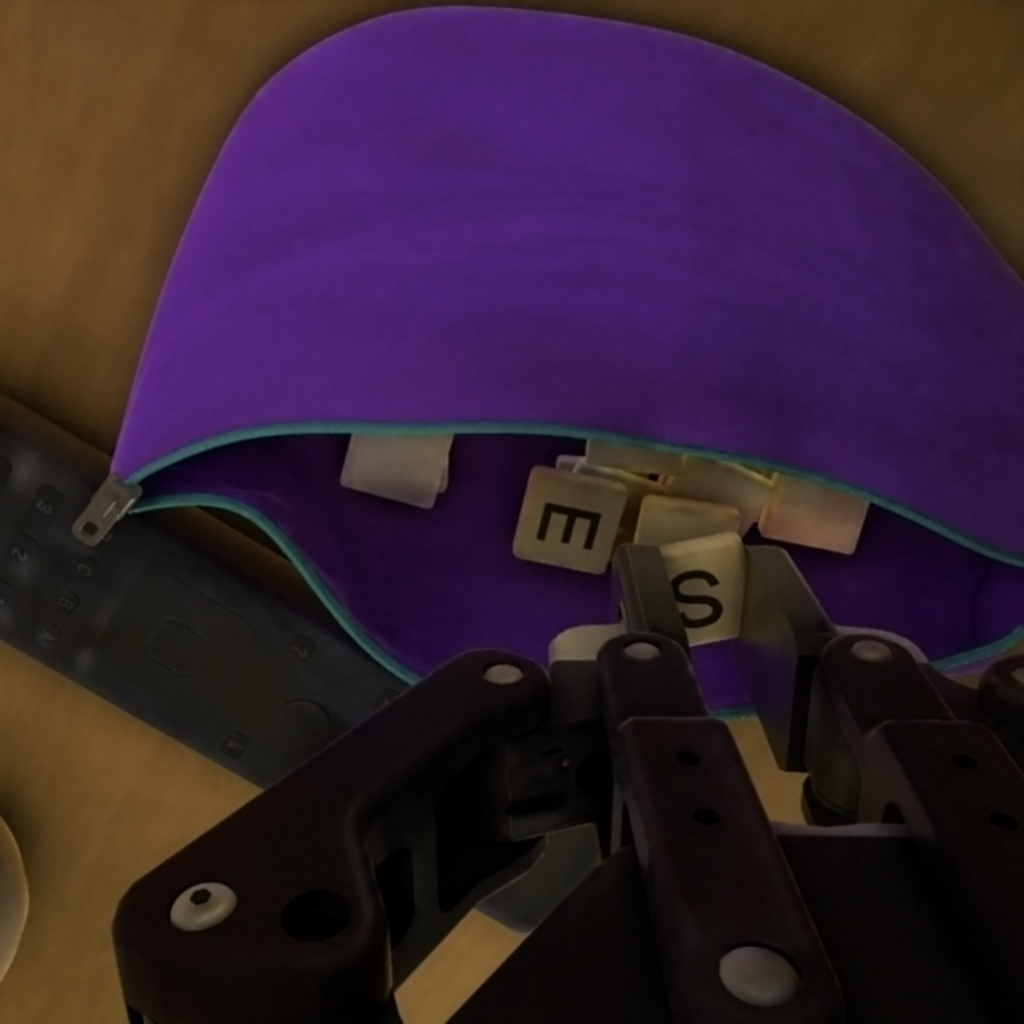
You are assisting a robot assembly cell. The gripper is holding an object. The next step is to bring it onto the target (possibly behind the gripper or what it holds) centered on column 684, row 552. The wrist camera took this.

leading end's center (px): (692, 586)
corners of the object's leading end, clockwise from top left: (629, 550), (737, 528), (752, 621), (648, 641)
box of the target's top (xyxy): [627, 502, 743, 600]
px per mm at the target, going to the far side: 4.5
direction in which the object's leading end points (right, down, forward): [0.01, -0.40, 0.91]
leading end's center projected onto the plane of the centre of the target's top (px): (678, 538)

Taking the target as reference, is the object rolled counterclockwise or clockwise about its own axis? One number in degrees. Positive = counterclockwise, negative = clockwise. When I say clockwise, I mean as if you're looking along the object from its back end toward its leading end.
21

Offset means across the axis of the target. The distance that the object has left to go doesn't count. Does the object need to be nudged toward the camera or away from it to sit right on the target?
Away from it

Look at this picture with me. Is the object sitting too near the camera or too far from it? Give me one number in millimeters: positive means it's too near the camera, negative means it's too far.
+3.2 mm

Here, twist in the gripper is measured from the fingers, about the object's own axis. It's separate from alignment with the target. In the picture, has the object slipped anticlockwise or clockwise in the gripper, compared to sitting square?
anticlockwise

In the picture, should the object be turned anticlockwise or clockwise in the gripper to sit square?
clockwise

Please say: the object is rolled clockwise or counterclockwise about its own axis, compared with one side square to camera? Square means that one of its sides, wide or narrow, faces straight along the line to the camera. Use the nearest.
clockwise
